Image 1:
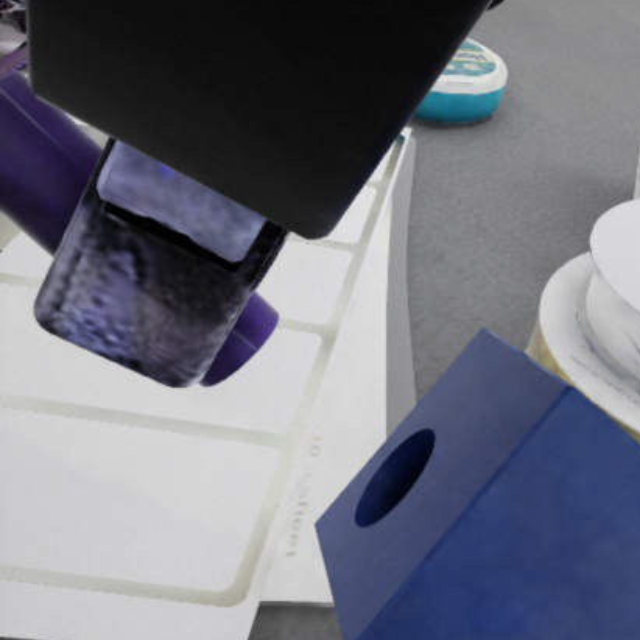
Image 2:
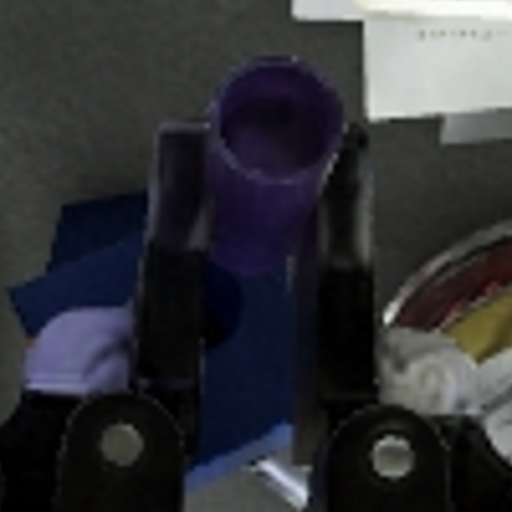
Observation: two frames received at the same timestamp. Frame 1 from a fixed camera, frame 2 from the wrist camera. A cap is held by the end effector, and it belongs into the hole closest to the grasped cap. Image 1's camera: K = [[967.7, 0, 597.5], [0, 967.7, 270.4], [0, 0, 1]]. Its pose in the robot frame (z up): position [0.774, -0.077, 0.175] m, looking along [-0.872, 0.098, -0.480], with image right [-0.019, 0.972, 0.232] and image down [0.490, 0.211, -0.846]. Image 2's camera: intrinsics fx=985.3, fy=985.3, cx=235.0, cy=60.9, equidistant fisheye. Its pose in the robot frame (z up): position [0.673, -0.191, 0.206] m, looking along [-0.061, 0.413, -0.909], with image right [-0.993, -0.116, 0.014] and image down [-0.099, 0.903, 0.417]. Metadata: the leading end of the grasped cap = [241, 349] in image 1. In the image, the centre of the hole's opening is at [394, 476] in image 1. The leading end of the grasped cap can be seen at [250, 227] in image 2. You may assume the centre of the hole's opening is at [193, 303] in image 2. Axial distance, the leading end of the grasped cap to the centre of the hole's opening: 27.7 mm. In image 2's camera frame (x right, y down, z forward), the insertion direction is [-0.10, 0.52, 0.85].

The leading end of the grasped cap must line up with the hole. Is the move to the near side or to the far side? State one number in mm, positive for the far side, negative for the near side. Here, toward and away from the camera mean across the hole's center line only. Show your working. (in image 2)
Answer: Image 2: leading end at [250, 227], hole at [193, 303]
Image 1: leading end at [241, 349], hole at [394, 476]
Let g be the gap along the axis, d the offset away from image 2's camera, and s the offset to the right in image 2
s ≈ 5.4 mm
In image 2 it looks 12.6 mm out along the axis: 0.31 g + 0.95 d - 0.05 s = 12.6
In image 1 it looks 28.4 mm out along the axis: 0.95 g + 0.25 d + 0.21 s = 28.4
Solving: g = 27.5 mm, d = 4.6 mm
So: -4.6
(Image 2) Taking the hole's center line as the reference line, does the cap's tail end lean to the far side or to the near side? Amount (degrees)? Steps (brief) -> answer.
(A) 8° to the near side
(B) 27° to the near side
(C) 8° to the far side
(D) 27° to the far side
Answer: Leading end at [250, 227]
30 mm back along its center line: [266, 163]
If it were straight, that would be at [280, 131]
The difference has a component of 33.1 px to the near side
At about 7.56 px/mm, that's 33.1 / 7.56 = 4.4 mm
Its tail end leans asin(4.4 / 30) = 8° that way, so its leading end points to the far side
So: A
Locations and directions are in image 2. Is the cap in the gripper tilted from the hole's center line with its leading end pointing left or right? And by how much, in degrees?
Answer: 1° right
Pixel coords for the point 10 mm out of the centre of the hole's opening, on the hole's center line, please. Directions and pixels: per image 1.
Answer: [341, 436]
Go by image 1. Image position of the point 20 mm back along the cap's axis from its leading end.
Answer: [131, 250]
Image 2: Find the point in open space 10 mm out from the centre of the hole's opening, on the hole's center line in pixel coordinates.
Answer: [197, 284]
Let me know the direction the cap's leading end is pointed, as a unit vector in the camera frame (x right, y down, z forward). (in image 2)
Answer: [-0.05, 0.40, 0.91]
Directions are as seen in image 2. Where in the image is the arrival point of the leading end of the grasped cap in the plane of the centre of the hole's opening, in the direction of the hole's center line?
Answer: [231, 287]
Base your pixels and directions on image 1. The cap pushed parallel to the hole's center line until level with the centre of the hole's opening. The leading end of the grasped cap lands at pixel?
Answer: [388, 461]
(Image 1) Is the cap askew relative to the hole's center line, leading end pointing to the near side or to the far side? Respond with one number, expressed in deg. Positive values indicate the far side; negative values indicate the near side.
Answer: 7
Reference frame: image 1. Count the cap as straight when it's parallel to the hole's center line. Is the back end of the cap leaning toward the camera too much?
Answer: Yes
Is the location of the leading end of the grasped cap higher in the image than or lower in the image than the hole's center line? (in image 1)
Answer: higher
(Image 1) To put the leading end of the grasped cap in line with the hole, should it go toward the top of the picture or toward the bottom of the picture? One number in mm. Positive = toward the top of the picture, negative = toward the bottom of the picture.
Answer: -1.2
